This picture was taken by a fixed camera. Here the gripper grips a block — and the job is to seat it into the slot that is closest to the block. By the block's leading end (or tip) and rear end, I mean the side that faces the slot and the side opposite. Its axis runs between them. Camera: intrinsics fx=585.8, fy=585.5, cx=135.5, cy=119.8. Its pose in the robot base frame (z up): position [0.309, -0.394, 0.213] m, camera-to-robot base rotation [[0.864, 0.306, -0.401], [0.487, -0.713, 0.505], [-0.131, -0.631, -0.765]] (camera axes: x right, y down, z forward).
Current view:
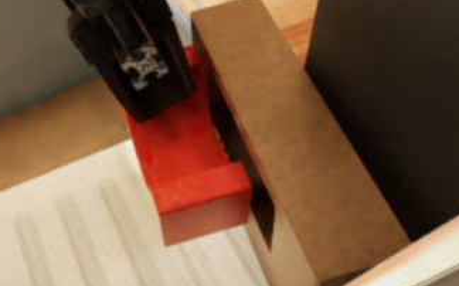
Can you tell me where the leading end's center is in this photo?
(219, 131)

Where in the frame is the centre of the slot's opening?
(237, 153)

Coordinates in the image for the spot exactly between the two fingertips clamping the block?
(163, 88)

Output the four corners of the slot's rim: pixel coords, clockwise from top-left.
(206, 60), (275, 207), (270, 254), (209, 113)

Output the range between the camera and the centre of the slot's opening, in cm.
19.8 cm

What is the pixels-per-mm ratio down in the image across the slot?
3.0

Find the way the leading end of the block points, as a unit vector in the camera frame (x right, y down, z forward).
[0.96, -0.27, 0.05]

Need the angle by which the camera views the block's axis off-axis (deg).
79

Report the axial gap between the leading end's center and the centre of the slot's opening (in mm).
1.4

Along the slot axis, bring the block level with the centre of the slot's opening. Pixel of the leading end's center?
(223, 130)

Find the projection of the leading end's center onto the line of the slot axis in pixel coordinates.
(233, 154)

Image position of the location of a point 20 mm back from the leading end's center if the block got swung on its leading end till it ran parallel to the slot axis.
(165, 146)

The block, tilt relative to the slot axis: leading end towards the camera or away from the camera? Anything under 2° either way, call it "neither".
neither

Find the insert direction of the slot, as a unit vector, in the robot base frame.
[0.73, 0.68, 0.00]

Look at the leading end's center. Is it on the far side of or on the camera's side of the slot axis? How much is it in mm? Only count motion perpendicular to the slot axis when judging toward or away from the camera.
Can't tell exactly from this view: somewhere between 6.0 mm to the far side and 16.0 mm to the far side. A closer look or another angle would help.

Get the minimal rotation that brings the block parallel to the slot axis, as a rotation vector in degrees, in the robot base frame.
[0, 0, 0]

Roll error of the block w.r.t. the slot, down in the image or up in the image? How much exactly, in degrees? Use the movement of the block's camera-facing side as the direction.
6° down

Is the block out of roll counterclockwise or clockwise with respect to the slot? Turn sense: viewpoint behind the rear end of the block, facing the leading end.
clockwise

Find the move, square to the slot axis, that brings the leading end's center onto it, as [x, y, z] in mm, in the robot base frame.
[9.7, -10.3, 4.7]

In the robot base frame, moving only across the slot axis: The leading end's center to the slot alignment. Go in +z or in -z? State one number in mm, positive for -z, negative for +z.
-4.7

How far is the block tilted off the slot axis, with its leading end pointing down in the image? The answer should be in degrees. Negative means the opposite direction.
0

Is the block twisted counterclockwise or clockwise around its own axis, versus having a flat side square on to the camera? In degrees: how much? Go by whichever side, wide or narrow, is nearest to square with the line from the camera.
30° counterclockwise
